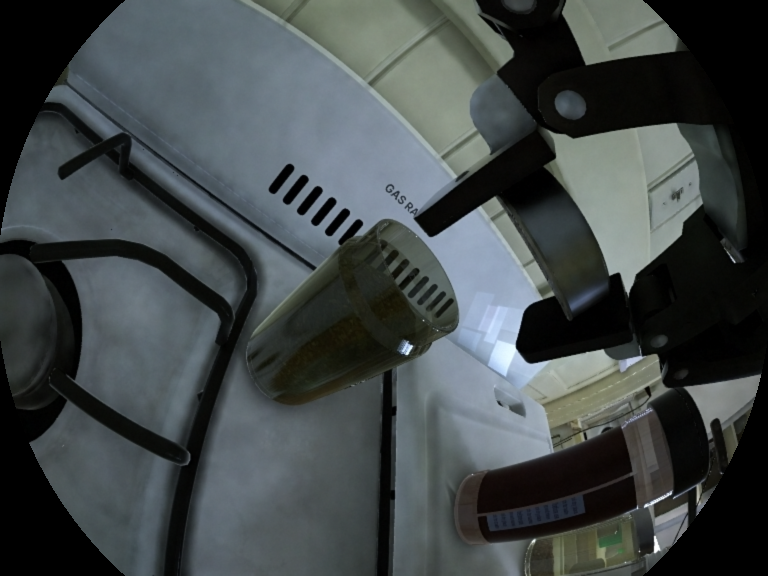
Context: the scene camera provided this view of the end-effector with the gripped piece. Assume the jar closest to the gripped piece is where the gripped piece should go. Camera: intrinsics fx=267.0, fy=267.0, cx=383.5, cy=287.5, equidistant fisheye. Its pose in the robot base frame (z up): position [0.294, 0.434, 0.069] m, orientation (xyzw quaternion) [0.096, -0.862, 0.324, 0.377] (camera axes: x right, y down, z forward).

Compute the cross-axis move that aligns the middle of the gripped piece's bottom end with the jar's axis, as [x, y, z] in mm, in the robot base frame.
[10.4, -6.1, 0.0]
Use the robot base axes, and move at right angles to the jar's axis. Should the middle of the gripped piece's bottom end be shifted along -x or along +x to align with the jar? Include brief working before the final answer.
Move toward the bottom of the picture ≈ -11.4 mm, along [-0.65, 0.76, 0.00]
Move to the far side ≈ -3.9 mm, along [-0.76, -0.65, 0.00]
x: -11.4 × -0.65 + -3.9 × -0.76 = 10.4 mm
=> +x
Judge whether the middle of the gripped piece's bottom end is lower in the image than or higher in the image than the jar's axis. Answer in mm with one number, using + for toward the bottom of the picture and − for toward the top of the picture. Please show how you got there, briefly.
Leading end at x=530, y=249, jar at x=422, y=271
Gap along the axis ≈ 30.8 mm
Pushed straight on, it lands at x=445, y=301
Its miss has a component of 36.9 px toward the bottom of the picture
Scale that way ≈ 3.22 px/mm
Offset = 36.9 / 3.22 = 11.5 mm
=> 11.5
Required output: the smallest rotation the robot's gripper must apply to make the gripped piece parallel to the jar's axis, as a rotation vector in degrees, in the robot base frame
[-1, 1, 0]
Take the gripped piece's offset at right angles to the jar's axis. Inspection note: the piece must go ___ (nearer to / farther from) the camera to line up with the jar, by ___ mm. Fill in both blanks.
Nearer to, 3.9 mm
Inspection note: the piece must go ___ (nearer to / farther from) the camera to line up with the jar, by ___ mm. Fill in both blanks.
Nearer to, 3.9 mm
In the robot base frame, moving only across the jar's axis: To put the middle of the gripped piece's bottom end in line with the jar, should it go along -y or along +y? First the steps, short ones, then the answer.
Move toward the bottom of the picture ≈ -11.4 mm, along [-0.65, 0.76, 0.00]
Move to the far side ≈ -3.9 mm, along [-0.76, -0.65, 0.00]
y: -11.4 × 0.76 + -3.9 × -0.65 = -6.1 mm
=> -y
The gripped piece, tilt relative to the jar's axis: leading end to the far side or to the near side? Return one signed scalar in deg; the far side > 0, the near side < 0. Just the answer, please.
-1
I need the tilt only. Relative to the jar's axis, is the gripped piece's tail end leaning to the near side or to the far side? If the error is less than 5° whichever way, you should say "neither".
neither
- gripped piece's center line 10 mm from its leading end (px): x=558, y=231
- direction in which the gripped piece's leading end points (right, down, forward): [-0.72, 0.49, 0.49]
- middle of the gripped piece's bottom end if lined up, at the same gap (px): x=508, y=214
